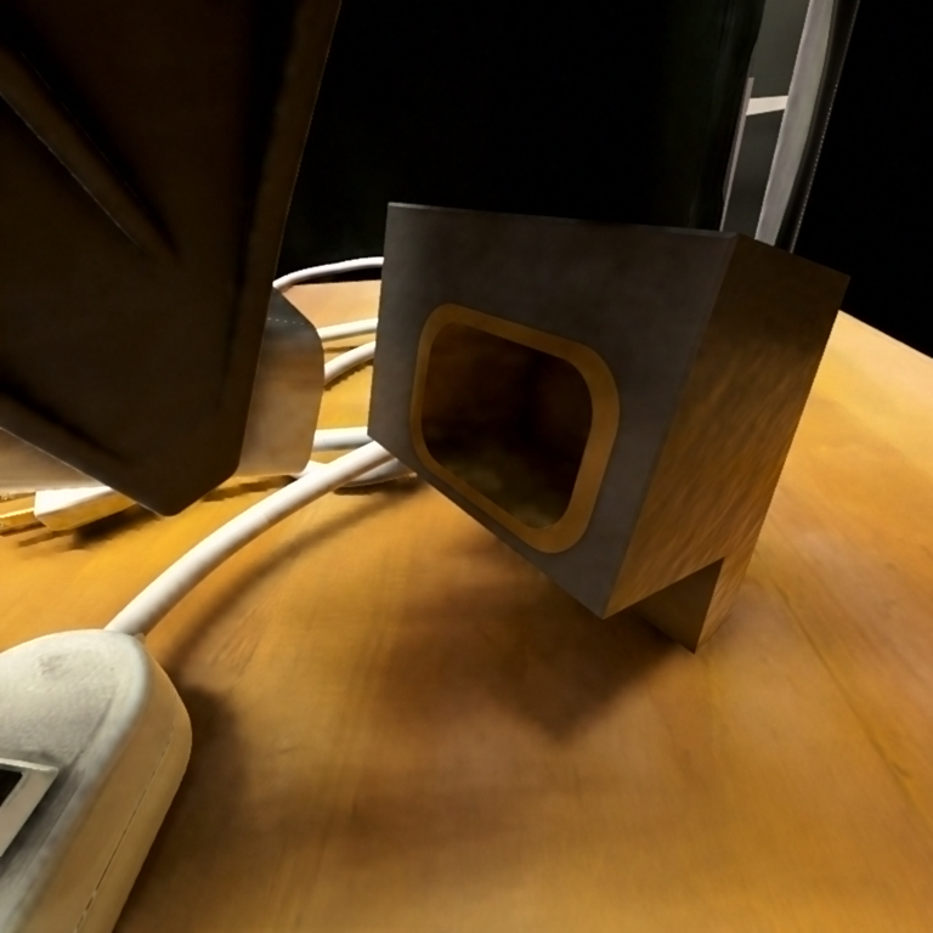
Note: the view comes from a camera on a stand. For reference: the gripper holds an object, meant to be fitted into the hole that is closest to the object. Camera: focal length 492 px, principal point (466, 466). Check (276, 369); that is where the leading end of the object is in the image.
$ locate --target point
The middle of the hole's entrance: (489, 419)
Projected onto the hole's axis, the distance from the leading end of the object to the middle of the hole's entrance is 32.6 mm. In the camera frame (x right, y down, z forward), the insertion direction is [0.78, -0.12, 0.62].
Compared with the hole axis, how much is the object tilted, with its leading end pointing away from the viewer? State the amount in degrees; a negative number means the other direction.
1

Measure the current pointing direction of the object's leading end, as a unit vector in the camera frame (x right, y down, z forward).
[0.77, -0.06, 0.63]

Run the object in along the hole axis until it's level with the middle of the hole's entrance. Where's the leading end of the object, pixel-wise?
(422, 369)

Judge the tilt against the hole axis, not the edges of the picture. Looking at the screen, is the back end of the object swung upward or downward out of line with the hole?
upward

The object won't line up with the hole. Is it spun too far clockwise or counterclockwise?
It's spun 8° too far clockwise.

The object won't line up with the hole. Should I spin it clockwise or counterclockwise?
Spin it 8° counterclockwise.

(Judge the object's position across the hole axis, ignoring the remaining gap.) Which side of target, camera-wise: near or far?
Far.

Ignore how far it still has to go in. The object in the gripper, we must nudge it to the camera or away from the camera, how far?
To the camera, 22.8 mm.

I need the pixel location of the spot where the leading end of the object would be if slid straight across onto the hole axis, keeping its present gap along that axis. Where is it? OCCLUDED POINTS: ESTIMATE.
(332, 432)
